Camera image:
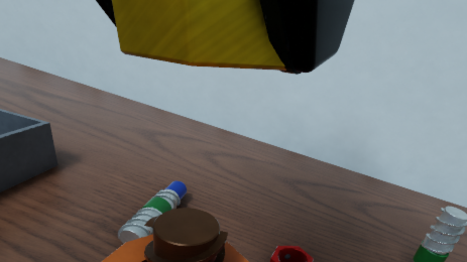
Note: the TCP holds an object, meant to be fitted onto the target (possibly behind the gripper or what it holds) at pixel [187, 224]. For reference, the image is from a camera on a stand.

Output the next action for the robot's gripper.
Swing the object's top 7.5° right and 4.5° to the near side, pivoting on its leading end. Move the object 4.2 mm left. Then slide it straight on.
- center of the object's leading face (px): (219, 59)
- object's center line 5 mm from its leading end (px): (218, 29)
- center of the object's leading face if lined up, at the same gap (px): (196, 56)
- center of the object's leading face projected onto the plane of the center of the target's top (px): (204, 221)
